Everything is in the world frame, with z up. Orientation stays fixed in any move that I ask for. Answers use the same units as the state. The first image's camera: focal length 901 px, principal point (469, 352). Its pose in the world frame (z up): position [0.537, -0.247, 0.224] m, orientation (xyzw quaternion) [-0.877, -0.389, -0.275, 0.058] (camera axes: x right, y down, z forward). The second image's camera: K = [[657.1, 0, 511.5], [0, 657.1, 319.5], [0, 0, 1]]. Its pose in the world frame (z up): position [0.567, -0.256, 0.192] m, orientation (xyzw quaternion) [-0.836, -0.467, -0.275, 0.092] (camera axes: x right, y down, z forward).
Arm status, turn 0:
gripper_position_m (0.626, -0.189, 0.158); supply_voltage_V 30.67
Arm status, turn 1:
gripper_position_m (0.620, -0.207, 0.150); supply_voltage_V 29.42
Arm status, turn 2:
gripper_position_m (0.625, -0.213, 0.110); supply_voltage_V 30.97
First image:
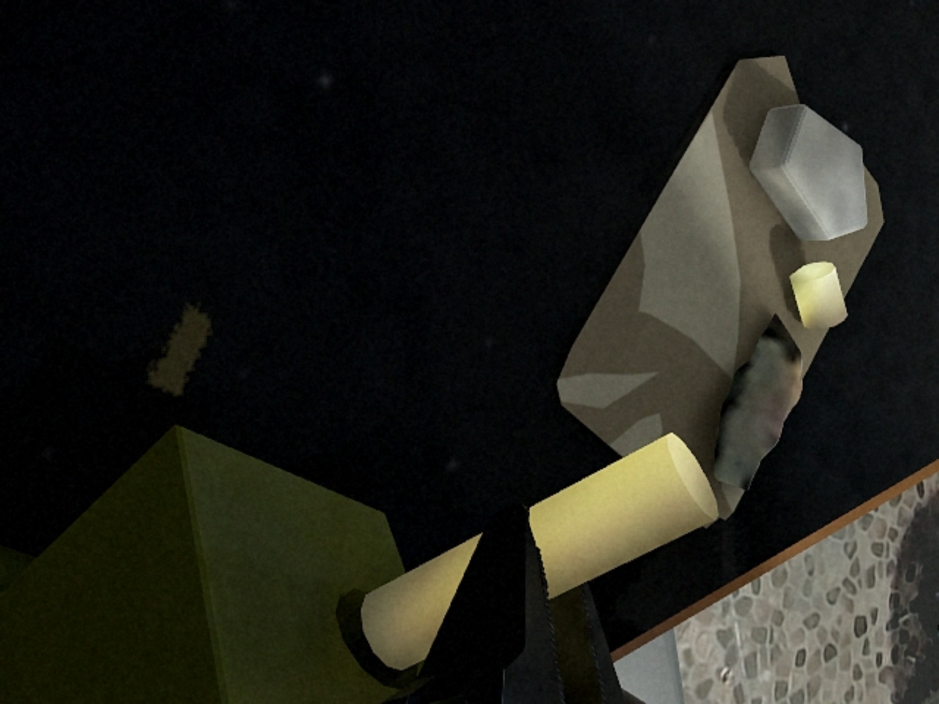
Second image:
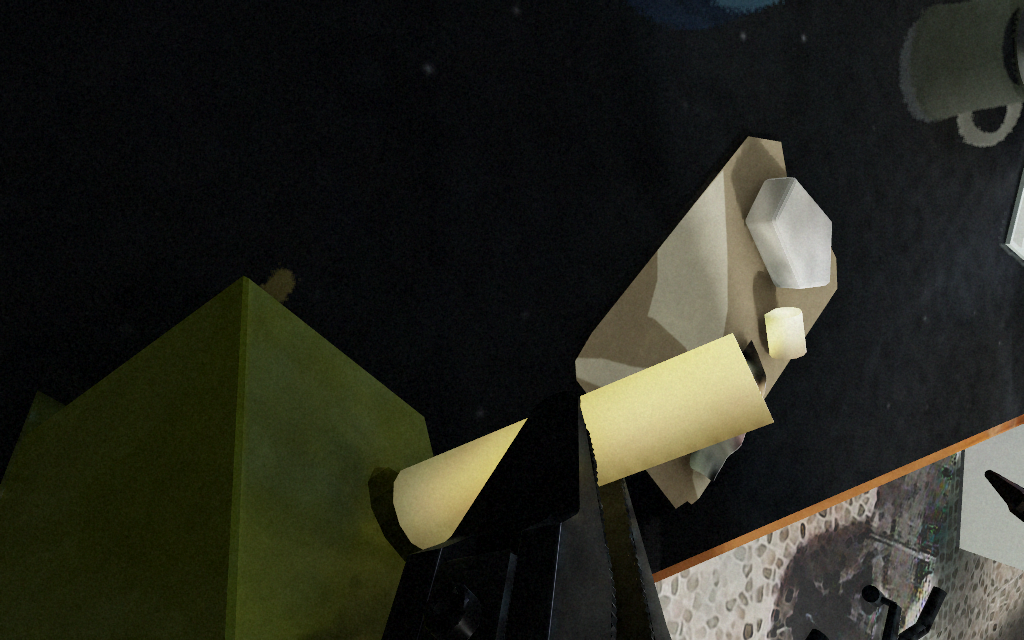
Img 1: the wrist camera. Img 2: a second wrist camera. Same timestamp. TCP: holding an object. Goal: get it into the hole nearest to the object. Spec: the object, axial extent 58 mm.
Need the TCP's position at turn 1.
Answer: (0.620, -0.207, 0.150)
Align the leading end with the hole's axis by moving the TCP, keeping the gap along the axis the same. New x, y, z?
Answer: (0.625, -0.213, 0.110)
